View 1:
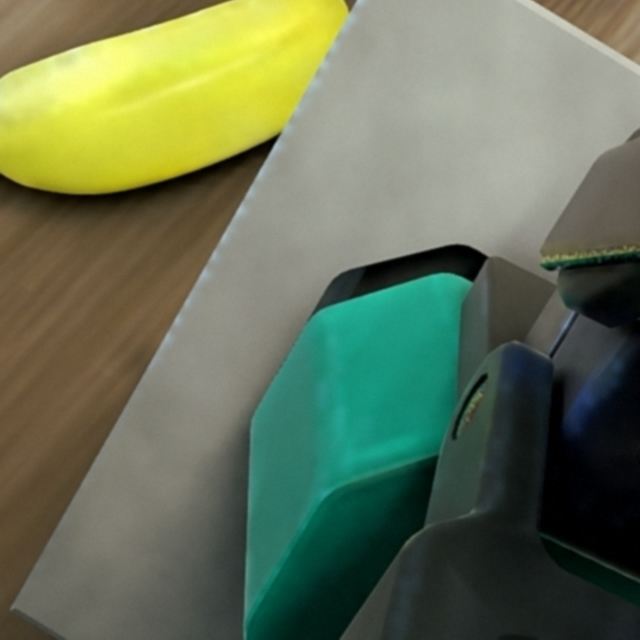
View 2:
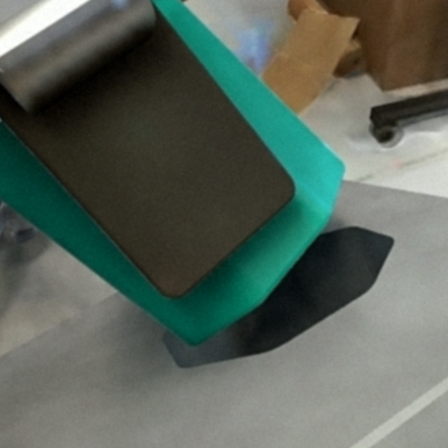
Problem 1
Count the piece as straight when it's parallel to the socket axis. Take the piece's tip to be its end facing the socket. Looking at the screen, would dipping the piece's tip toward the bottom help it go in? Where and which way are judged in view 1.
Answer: Yes
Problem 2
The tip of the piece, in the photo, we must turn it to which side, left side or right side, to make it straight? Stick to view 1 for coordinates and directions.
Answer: right
